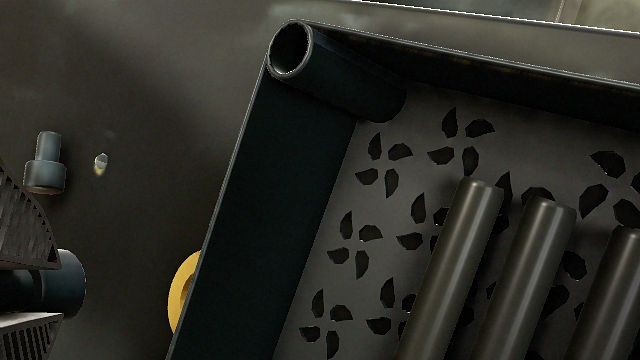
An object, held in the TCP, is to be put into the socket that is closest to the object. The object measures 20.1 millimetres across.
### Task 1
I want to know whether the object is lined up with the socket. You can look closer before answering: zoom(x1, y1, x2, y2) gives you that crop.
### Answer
zoom(0, 0, 360, 360)
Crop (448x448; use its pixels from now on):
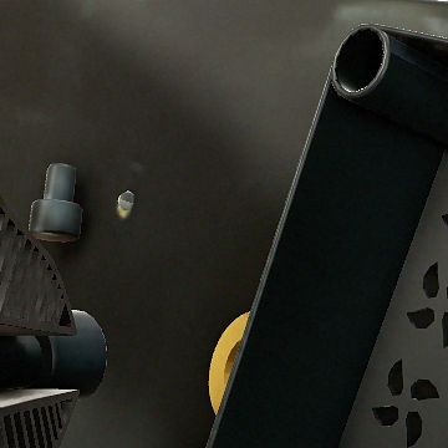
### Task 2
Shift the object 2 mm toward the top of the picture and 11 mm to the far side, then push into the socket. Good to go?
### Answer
Not yet. Swing the object's back end 10.3° toward the top of the picture and 7.9° to the far side, pivoting on its leading end. Then make that move, and guide it straight in.
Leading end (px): (80, 355)
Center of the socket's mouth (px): (248, 371)
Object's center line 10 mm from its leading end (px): (41, 358)
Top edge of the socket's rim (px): (254, 334)
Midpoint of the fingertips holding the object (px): (12, 362)
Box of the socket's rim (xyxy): [223, 334, 273, 408]
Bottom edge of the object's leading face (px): (77, 400)
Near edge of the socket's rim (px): (272, 374)
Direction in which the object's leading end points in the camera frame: [0.54, 0.06, 0.84]
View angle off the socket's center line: 49.5°
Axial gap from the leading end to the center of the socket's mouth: 59 mm
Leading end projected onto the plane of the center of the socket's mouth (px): (271, 381)
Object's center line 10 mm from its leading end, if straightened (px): (39, 349)
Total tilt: 13.0°
